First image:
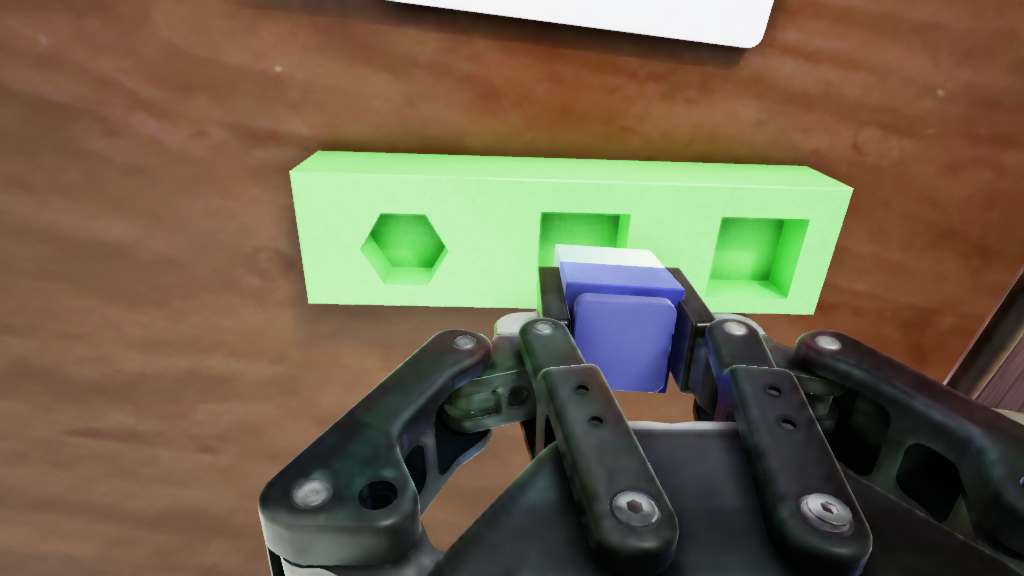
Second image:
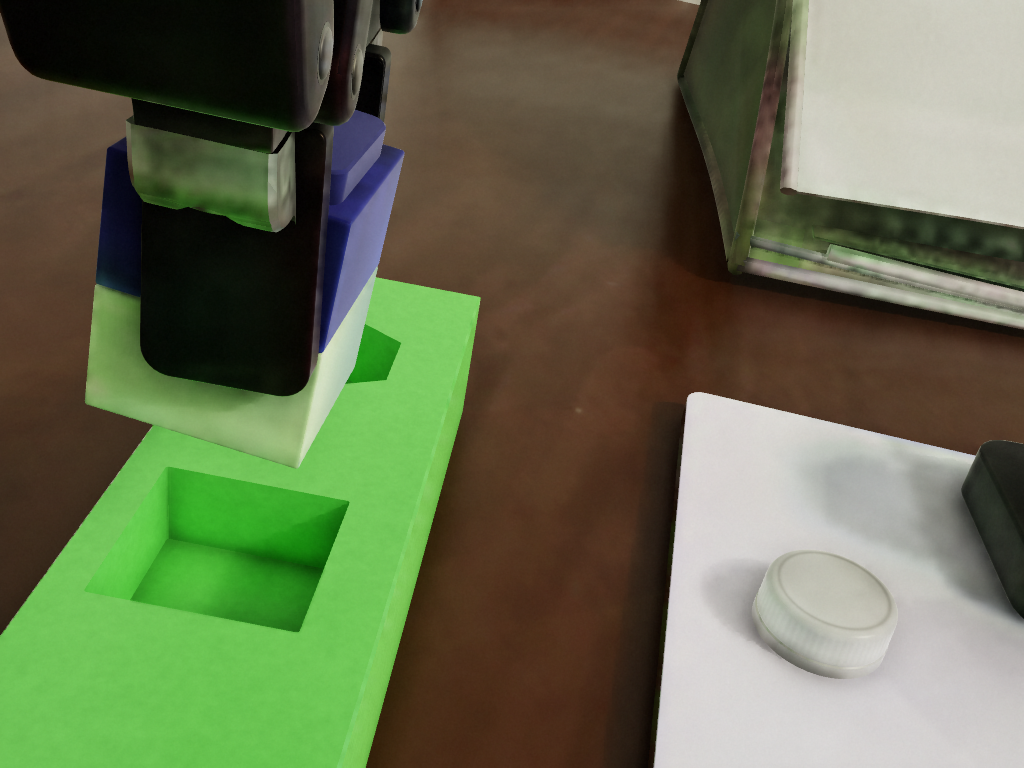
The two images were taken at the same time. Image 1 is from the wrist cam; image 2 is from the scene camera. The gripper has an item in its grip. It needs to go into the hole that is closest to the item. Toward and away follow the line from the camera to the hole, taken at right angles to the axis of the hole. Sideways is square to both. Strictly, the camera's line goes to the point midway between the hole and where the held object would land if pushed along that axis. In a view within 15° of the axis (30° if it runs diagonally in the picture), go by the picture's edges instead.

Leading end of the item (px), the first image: (596, 291)
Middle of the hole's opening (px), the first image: (581, 254)
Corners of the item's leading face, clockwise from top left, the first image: (555, 243), (649, 249), (636, 336), (546, 330)
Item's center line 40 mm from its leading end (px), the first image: (619, 341)
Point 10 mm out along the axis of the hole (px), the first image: (585, 265)
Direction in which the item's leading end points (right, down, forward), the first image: [0.00, -0.34, 0.94]
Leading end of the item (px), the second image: (230, 384)
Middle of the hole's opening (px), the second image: (227, 542)
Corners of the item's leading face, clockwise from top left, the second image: (173, 311), (354, 367), (297, 470), (83, 404)
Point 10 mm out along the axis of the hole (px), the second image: (228, 496)
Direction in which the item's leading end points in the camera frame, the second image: [-0.27, 0.83, 0.49]
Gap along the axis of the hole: 0.0325 m
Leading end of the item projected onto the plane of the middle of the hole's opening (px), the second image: (226, 545)
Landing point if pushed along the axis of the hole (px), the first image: (583, 254)
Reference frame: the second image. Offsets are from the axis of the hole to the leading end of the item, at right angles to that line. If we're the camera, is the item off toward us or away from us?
toward us
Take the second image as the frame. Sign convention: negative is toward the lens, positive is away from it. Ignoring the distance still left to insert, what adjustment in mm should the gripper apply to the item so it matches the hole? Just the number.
0.7
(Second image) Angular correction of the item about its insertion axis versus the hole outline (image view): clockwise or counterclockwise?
counterclockwise
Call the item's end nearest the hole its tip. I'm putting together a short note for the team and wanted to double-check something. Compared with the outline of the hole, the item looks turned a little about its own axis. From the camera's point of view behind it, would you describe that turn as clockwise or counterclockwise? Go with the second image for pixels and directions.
Clockwise
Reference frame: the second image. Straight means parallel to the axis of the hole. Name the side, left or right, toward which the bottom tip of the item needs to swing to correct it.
right
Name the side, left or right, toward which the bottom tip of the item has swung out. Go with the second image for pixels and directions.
left
